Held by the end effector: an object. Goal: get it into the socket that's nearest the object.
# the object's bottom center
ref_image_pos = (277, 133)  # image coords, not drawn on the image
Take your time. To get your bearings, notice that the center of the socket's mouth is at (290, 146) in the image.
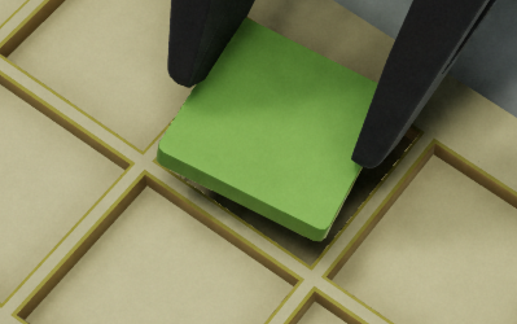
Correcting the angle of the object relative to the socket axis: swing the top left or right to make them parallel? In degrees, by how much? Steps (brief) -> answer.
Bottom at (277, 133)
10 mm back along its center line: (288, 96)
If it were straight, that would be at (276, 97)
The difference has a component of 12.5 px right
At about 7.65 px/mm, that's 12.5 / 7.65 = 1.6 mm
Its top leans asin(1.6 / 10) = 9° that way, so its bottom points left
Answer: 9° left
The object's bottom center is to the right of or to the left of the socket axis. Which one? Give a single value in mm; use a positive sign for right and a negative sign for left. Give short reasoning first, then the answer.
Bottom at (277, 133), socket at (290, 146)
Gap along the axis ≈ 6.1 mm
Pushed straight in, it lands at (278, 154)
Its miss has a component of 12.5 px left
Scale that way ≈ 7.12 px/mm
Offset = 12.5 / 7.12 = 1.8 mm
Answer: -1.8
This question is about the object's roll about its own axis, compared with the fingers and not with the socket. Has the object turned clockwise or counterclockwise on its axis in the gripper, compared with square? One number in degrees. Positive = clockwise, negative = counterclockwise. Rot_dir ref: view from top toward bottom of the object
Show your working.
Across its bottom, its midline runs from (195, 93) to (359, 174)
Square in the fingers, that would run from (196, 92) to (358, 175)
So it's rolled about 1° counterclockwise
Answer: -1
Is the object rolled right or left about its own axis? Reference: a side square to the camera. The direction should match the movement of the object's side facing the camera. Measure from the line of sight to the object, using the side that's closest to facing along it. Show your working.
Across its bottom, its midline runs from (195, 93) to (359, 174)
Square to the camera, that would run from (189, 107) to (364, 159)
So it's rolled about 11° left
Answer: left
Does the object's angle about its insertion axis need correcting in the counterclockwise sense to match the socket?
No.
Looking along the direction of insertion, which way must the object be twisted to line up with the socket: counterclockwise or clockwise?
clockwise
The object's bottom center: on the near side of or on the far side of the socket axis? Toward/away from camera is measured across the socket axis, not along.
near side
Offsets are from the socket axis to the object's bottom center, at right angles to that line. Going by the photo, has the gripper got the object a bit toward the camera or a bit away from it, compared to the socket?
A bit toward the camera, 1.2 mm.
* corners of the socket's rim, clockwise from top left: (271, 36), (419, 132), (310, 265), (157, 160)
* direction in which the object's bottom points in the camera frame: [-0.26, 0.47, 0.84]
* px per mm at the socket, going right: 7.1
